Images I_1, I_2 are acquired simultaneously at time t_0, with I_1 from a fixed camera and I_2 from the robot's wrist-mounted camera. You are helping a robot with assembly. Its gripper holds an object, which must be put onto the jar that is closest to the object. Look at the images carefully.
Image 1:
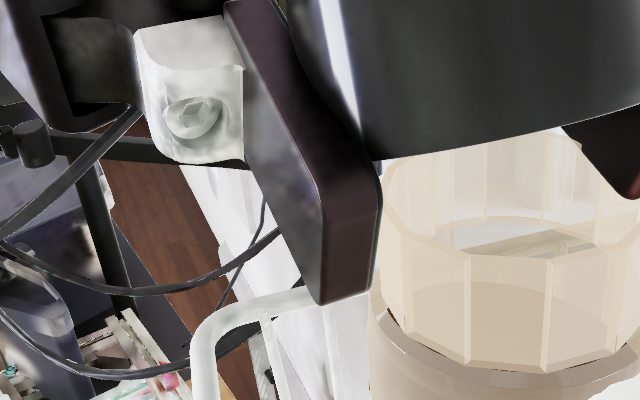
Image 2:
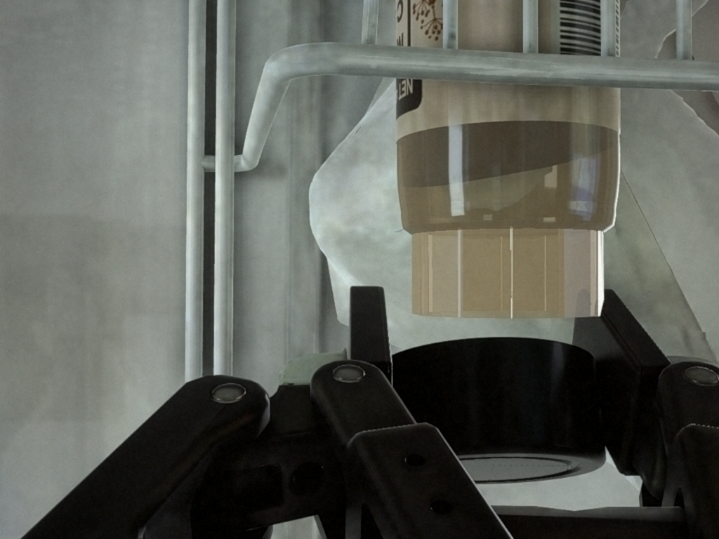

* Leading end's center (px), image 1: x=486, y=121
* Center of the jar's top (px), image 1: x=511, y=185
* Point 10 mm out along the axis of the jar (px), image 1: x=513, y=118
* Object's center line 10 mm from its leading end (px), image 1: x=471, y=44
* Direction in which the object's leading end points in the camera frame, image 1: [0.23, 0.96, 0.15]
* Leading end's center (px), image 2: x=483, y=368
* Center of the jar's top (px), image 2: x=505, y=314
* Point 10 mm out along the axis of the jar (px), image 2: x=505, y=364
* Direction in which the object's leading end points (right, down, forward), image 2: [-0.01, -0.93, 0.37]
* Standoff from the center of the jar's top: 10.9 mm
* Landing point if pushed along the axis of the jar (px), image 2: x=483, y=314
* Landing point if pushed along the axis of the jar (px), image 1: x=485, y=195
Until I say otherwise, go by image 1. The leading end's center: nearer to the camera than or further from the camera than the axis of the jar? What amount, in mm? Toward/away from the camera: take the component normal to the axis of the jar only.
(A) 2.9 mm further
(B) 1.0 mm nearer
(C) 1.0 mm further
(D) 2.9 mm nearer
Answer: D
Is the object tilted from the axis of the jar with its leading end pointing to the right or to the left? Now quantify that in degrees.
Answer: Right, 12°
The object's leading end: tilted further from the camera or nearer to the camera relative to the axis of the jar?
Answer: Nearer
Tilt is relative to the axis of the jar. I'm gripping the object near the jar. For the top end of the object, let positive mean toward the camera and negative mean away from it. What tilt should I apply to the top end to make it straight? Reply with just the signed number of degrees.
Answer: 19
